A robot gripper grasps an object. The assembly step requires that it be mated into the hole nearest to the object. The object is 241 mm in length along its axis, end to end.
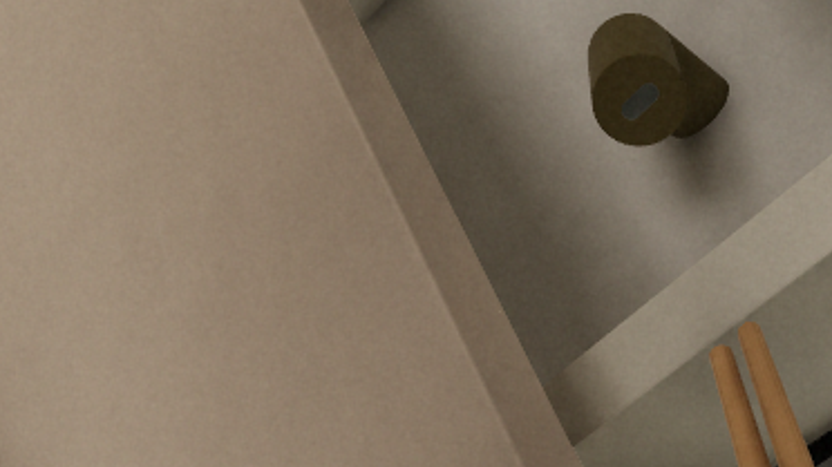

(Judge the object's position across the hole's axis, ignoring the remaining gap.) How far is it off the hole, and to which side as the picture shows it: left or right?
8.9 mm to the right
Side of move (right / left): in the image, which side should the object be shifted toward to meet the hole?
Left
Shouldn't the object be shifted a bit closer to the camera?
No
